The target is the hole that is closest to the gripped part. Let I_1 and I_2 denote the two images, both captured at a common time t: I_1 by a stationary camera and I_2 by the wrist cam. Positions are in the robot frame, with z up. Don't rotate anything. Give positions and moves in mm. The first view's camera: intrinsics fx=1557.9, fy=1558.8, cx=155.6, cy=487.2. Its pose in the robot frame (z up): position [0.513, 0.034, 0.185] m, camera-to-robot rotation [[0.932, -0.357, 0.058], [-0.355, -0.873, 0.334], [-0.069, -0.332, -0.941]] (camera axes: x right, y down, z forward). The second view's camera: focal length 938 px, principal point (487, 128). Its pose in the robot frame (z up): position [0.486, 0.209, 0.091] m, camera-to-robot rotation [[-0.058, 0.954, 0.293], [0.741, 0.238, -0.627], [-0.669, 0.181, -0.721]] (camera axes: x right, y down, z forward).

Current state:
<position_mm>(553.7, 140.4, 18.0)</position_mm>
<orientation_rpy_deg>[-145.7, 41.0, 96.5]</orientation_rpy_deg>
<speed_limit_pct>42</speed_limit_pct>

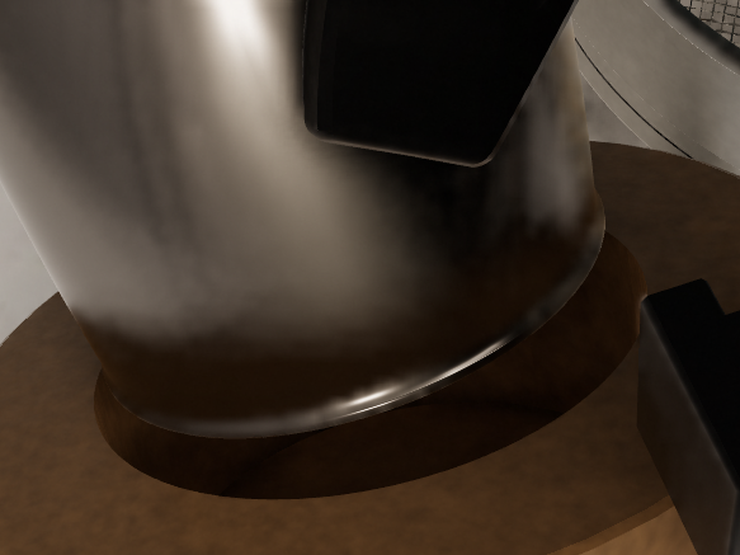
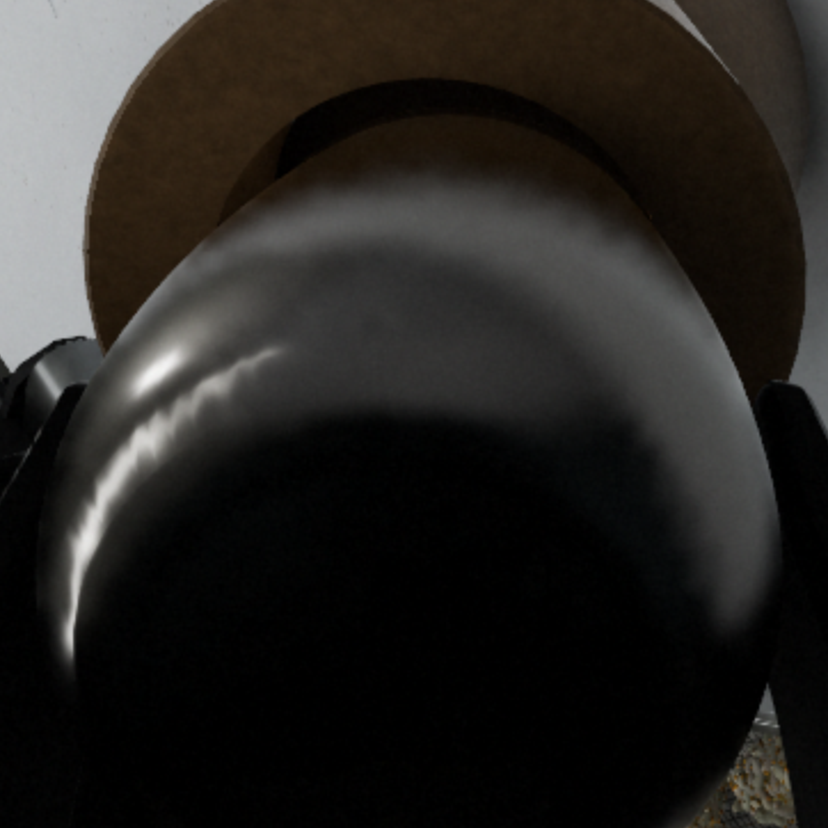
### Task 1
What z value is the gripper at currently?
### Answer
18.0 mm
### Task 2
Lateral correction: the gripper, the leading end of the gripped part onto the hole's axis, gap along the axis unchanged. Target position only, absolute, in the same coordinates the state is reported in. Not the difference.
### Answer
(553.2, 137.5, 20.3)
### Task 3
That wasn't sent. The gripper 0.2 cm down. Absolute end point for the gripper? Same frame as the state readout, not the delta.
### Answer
(553.7, 140.4, 16.0)
